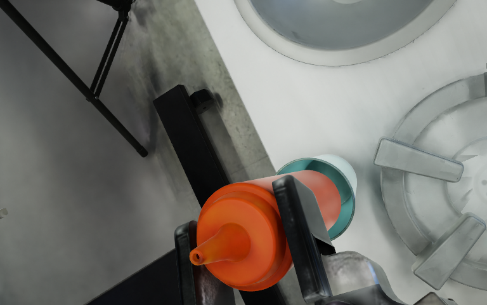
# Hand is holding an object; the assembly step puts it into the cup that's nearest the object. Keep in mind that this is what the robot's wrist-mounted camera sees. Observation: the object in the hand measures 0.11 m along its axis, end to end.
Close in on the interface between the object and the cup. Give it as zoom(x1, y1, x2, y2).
zoom(200, 85, 420, 305)
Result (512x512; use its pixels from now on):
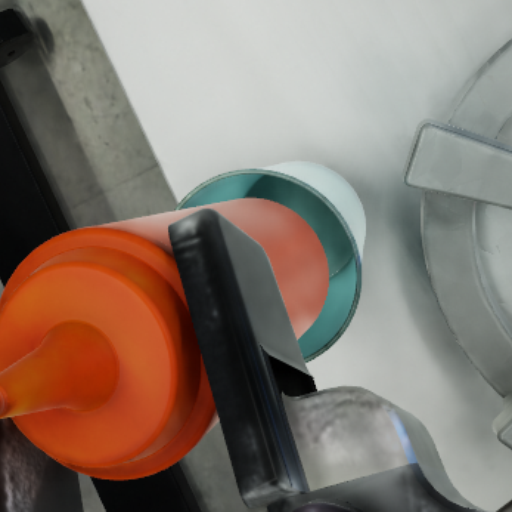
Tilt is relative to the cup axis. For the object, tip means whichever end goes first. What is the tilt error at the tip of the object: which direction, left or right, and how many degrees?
Right, 3°
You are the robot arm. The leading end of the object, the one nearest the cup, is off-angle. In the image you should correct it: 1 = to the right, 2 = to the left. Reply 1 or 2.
2
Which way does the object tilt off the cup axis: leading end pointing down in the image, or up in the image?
Down
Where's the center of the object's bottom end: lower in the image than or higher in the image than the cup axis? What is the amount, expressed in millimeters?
Higher, 0.3 mm
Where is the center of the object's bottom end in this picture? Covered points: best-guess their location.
[253, 272]
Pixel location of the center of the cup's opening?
[255, 271]
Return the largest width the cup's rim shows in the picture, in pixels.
200 px
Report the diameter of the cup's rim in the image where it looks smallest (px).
186 px
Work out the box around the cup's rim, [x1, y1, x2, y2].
[162, 174, 356, 366]
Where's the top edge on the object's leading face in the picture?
[256, 197]
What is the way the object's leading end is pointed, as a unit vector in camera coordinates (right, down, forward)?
[0.41, -0.01, 0.91]
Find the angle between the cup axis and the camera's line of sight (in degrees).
17°
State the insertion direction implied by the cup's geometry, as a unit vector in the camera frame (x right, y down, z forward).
[0.36, -0.09, 0.93]
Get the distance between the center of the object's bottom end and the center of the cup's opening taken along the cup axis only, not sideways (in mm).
3.1 mm
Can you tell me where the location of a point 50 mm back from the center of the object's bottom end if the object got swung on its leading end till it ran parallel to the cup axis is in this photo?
[196, 333]
